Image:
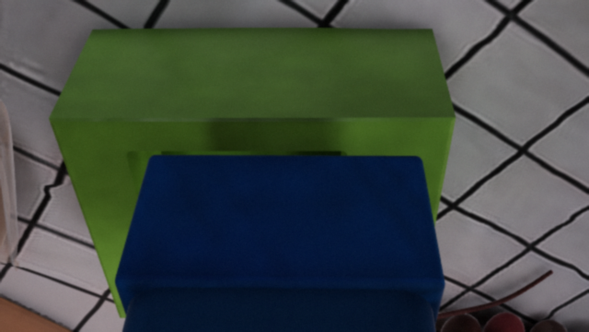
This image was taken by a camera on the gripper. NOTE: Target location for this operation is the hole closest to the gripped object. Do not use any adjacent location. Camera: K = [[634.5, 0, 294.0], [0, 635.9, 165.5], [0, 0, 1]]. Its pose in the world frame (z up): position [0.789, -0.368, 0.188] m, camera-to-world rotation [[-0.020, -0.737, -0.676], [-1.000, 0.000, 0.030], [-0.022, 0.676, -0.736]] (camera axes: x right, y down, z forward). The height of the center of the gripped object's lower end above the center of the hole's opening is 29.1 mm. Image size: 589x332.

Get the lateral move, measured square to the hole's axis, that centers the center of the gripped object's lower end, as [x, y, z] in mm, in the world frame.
[-26.3, 15.9, 0.0]
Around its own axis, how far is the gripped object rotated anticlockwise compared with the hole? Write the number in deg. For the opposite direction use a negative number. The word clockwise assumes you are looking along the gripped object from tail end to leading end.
-0.3
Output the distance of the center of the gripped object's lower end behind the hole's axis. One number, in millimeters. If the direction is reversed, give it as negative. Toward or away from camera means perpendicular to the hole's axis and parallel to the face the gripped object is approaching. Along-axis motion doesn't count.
-28
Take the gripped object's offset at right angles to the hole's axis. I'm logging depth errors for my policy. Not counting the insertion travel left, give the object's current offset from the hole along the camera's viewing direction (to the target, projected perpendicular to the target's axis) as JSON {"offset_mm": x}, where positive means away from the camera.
{"offset_mm": -28}
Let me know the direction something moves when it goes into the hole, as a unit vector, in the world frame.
[0.00, 0.00, -1.00]
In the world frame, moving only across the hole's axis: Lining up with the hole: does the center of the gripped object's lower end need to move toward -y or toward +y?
+y
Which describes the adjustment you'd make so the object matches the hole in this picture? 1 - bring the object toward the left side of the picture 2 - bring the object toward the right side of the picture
1
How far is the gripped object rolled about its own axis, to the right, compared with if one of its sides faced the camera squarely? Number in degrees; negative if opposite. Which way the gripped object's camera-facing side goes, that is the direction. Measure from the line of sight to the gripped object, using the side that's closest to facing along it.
-2.7
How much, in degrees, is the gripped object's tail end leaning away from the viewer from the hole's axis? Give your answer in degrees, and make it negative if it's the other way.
0.5
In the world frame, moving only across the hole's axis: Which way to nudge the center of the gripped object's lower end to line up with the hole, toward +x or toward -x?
-x
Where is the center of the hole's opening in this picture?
(244, 226)
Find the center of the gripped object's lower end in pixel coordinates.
(287, 241)
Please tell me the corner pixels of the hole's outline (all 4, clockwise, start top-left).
(125, 151), (347, 151), (341, 287), (161, 286)
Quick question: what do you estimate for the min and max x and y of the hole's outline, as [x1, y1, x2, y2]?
[125, 151, 347, 287]
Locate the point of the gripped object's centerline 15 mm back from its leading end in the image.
(286, 288)
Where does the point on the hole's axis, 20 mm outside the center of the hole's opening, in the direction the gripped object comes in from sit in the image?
(238, 275)
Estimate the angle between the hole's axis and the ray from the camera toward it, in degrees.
48.3
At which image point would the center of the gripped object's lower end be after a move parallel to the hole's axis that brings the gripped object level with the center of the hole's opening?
(290, 167)
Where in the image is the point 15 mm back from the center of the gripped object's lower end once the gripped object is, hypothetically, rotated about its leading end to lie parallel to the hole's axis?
(286, 288)
